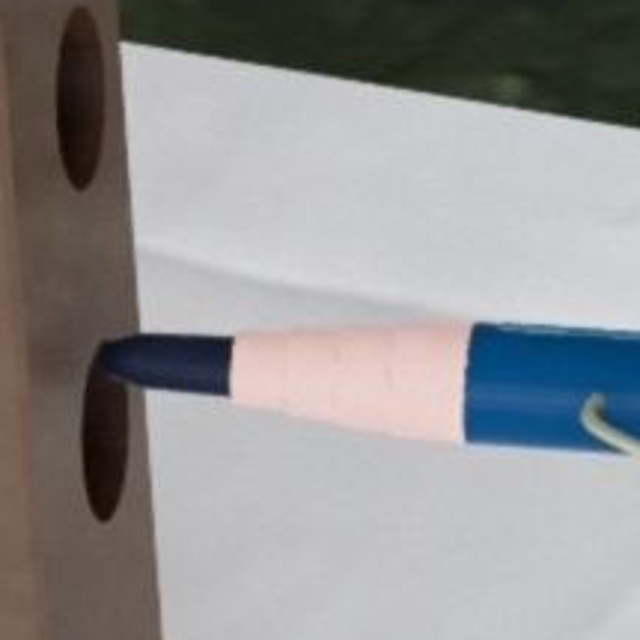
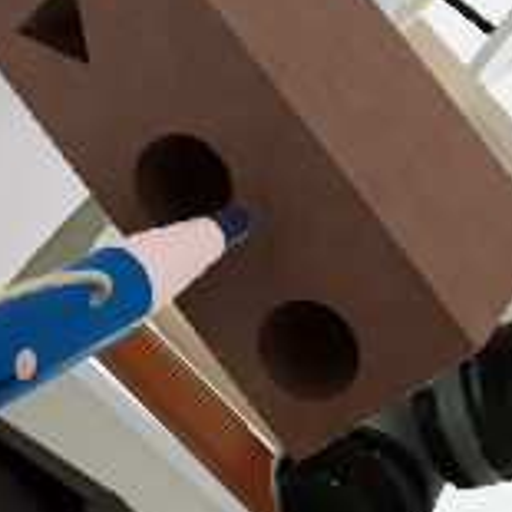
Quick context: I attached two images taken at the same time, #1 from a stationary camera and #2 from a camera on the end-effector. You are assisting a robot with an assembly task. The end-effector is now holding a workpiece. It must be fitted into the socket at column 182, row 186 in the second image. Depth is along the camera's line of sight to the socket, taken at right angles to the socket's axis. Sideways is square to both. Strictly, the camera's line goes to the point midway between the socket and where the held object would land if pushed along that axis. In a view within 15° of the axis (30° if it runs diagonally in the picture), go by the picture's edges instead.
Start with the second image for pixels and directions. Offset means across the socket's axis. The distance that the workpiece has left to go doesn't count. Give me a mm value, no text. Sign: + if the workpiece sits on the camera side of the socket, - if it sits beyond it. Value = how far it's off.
4.9
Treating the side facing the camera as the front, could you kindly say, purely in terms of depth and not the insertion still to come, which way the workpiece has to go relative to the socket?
Toward the back
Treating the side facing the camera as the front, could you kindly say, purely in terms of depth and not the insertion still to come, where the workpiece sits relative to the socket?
In front of it
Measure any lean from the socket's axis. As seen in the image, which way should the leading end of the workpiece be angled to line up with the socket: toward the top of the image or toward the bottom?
top
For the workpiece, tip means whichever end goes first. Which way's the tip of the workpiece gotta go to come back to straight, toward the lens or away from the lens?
Away
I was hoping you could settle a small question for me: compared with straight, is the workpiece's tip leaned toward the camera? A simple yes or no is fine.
Yes
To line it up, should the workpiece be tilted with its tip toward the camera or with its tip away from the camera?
Tilt it 4° with its tip away from the camera.
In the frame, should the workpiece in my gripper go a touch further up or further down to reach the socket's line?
up
